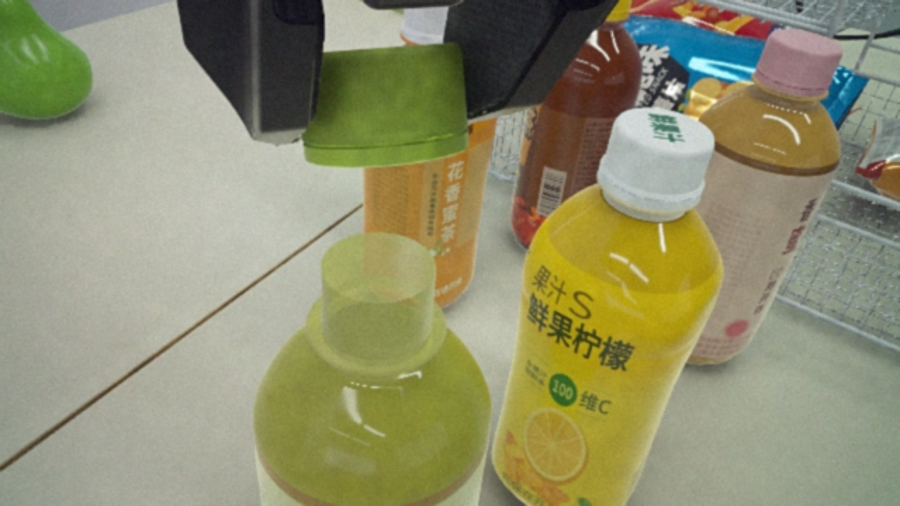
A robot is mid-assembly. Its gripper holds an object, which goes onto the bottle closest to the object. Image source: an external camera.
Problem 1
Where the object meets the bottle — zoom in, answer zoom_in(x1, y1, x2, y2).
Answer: zoom_in(170, 20, 590, 440)
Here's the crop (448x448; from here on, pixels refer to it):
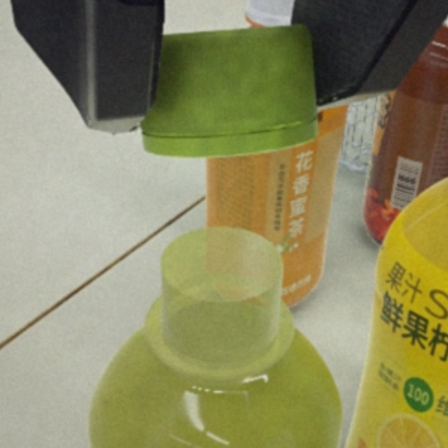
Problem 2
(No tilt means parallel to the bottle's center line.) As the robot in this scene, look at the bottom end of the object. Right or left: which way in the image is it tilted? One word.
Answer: right
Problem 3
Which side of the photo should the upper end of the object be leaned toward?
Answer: The right.
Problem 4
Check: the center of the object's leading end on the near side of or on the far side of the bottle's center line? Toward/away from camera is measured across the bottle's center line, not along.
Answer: Near side
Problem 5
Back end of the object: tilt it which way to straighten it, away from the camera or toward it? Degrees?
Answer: Toward the camera, 20°
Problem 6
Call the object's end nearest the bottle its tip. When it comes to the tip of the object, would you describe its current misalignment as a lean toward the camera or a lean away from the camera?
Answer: Toward
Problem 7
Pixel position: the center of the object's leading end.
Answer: (231, 142)
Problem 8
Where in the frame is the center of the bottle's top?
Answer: (222, 261)
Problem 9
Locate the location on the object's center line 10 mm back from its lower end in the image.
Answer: (225, 82)
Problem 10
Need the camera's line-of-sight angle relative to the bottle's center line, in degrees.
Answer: 52
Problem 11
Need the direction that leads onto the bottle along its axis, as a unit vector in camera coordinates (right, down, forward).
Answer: [-0.08, 0.80, 0.60]
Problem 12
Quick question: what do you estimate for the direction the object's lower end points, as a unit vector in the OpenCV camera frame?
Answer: [0.07, 0.95, 0.29]
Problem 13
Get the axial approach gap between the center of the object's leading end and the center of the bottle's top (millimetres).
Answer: 29.1
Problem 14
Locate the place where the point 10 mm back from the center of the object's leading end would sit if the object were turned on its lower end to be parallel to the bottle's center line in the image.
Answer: (233, 87)
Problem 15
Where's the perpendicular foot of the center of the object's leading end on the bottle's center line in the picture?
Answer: (226, 129)
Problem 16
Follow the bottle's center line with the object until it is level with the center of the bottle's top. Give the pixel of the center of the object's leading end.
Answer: (227, 276)
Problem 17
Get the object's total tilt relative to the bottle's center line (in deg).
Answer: 22
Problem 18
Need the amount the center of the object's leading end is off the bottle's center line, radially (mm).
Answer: 4.6
